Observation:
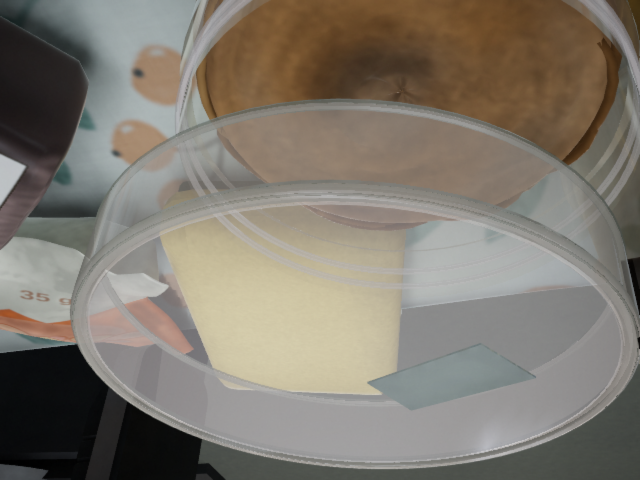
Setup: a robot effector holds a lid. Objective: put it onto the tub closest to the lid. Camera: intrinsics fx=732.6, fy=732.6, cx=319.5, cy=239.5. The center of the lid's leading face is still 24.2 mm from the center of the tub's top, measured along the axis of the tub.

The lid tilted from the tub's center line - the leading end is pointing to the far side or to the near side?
Near side
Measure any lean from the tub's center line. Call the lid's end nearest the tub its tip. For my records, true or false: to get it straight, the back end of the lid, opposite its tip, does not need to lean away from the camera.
True
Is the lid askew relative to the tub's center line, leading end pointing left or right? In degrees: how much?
Right, 0.5°
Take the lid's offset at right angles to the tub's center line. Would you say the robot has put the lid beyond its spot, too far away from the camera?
Yes
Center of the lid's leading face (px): x=352, y=291
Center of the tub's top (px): x=402, y=158
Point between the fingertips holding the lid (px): x=379, y=309
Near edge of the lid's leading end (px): x=347, y=96
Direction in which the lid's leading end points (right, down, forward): [0.07, -0.80, 0.60]
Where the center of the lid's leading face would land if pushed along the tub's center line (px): x=357, y=183
